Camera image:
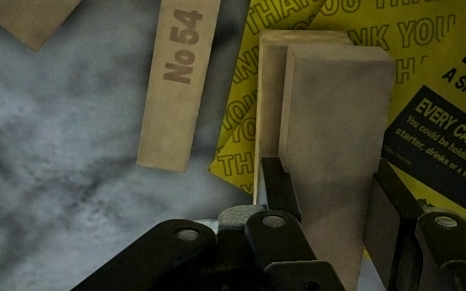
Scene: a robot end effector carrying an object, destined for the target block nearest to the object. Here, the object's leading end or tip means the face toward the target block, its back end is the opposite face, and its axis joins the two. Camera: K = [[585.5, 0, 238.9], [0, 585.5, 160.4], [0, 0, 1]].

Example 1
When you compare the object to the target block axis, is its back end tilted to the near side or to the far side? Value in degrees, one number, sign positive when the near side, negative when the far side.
2
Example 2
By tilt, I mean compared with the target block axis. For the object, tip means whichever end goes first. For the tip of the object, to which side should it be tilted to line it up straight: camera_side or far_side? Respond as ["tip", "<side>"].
["tip", "camera_side"]
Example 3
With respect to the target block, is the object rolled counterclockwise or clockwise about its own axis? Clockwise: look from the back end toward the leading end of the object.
clockwise
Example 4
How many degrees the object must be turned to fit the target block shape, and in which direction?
2° counterclockwise
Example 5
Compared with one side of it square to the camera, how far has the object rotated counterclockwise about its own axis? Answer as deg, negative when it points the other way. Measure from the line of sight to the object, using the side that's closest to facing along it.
-25
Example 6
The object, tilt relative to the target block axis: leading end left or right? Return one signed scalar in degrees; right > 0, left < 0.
-1
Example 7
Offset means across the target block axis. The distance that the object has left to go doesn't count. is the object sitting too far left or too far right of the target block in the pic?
too far right
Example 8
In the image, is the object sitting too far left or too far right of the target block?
Right
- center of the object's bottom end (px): [318, 170]
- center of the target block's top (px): [299, 165]
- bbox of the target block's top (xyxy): [252, 43, 356, 265]
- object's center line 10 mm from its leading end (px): [325, 187]
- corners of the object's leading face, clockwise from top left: [287, 42], [381, 46], [344, 275], [266, 274]
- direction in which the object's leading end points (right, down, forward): [-0.05, -0.44, 0.90]
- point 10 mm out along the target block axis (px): [304, 182]
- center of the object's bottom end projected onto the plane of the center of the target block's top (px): [315, 161]
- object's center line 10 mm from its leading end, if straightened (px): [324, 188]
